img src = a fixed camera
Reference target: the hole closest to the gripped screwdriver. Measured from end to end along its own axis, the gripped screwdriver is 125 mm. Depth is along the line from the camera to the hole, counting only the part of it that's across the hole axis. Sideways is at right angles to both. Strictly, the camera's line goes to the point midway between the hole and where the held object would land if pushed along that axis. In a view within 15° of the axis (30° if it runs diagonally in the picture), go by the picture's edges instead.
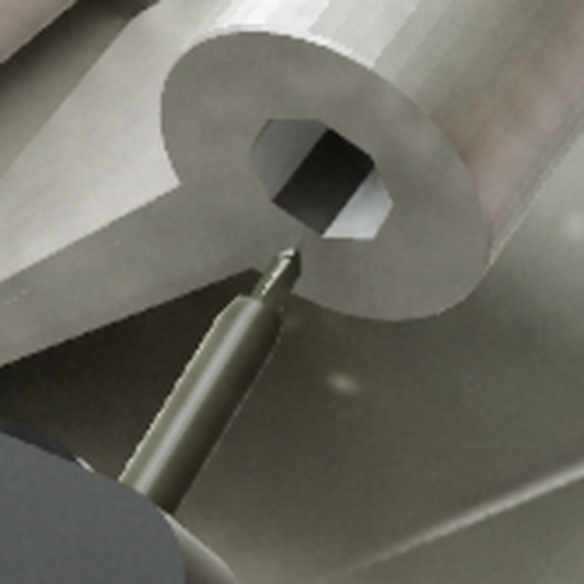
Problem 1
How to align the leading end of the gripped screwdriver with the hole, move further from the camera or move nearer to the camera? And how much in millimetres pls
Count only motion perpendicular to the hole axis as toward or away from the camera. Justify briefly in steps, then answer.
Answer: Leading end at (302, 240), hole at (320, 179)
Gap along the axis ≈ 0.3 mm
Pushed straight in, it lands at (304, 237)
Its miss has a component of 56.3 px further from the camera
Scale that way ≈ 7.2 px/mm
Offset = 56.3 / 7.2 = 7.8 mm
Final answer: Nearer, 7.8 mm
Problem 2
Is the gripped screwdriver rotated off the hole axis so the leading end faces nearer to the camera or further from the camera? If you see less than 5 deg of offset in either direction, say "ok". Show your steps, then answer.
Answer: If it were straight, the gripped screwdriver would be seen about 53° from end-on
It's seen about 65° from end-on
Its back end leans 65 - 53 = 12° further from the camera, so its leading end points nearer to the camera
Final answer: Nearer
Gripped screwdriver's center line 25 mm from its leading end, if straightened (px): (157, 433)
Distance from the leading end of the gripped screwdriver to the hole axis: 8.1 mm
